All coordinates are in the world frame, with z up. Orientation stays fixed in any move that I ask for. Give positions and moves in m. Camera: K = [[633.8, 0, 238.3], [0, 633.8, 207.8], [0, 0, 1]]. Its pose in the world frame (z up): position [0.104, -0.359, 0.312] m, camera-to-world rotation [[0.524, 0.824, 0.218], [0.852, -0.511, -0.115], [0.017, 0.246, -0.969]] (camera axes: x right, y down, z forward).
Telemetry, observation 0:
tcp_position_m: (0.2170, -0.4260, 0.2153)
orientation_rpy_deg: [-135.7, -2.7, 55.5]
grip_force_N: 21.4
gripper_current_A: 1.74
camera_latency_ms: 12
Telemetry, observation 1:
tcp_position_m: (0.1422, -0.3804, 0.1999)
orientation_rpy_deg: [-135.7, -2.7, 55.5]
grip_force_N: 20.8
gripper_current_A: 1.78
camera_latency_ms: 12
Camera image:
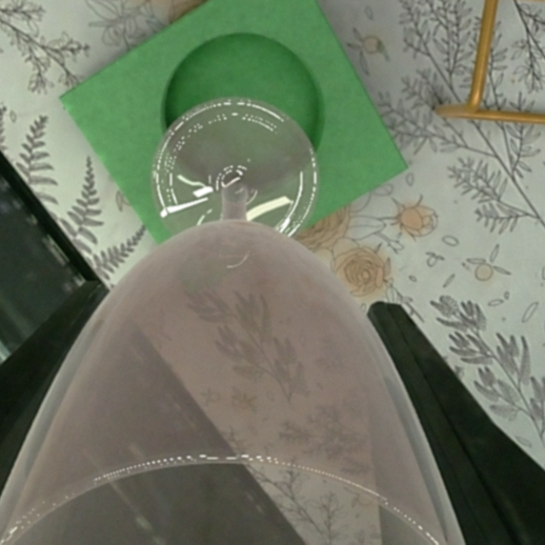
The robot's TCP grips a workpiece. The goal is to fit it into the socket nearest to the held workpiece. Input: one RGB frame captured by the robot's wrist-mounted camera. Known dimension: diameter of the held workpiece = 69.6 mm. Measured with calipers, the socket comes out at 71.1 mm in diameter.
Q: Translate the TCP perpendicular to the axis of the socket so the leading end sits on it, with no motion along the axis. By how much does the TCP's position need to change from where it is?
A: (-0.0193, 0.0161, 0.0000)

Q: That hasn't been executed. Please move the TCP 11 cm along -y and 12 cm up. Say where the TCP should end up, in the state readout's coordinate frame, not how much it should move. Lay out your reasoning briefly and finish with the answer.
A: Now at (0.1422, -0.3804, 0.1999)
Move by (0.0000, -0.1100, 0.1200)
x: 0.1422 + 0.0000 = 0.1422
y: -0.3804 - 0.1100 = -0.4904
z: 0.1999 + 0.1200 = 0.3199
Final answer: (0.1422, -0.4904, 0.3199)
